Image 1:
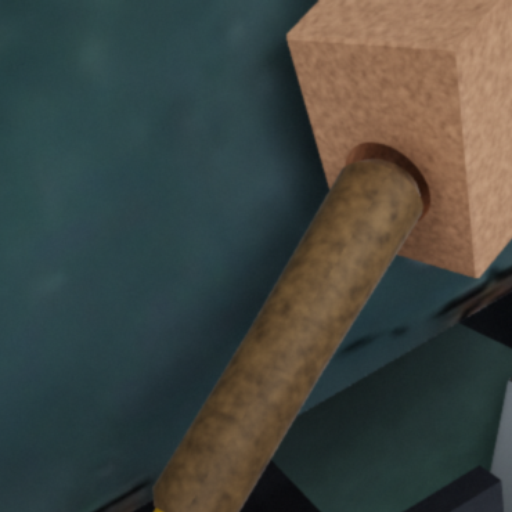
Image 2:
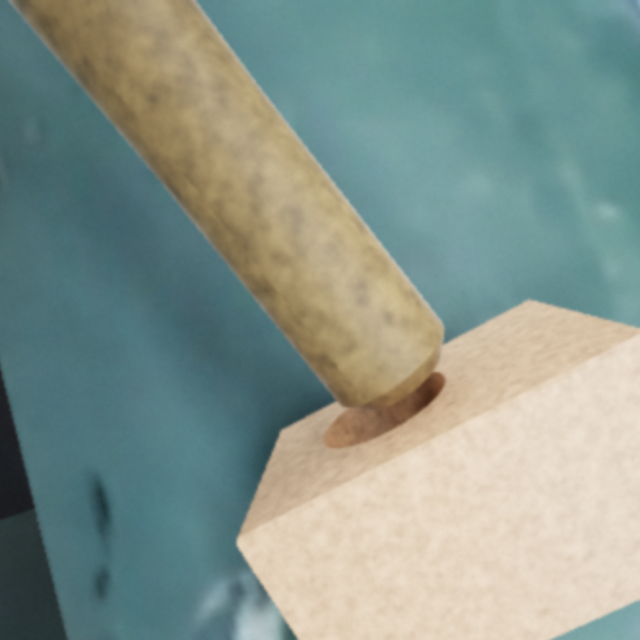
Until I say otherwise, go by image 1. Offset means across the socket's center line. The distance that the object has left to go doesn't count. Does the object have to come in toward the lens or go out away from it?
out
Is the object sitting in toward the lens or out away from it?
in
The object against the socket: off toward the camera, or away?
toward the camera
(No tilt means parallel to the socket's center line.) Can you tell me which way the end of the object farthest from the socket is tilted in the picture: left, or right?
Right
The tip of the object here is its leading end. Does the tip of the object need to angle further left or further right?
Further right
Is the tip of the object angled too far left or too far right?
Too far left
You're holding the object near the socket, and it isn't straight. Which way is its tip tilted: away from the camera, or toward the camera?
toward
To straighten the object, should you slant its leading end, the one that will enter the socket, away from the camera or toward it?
away
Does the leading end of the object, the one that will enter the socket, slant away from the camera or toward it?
toward
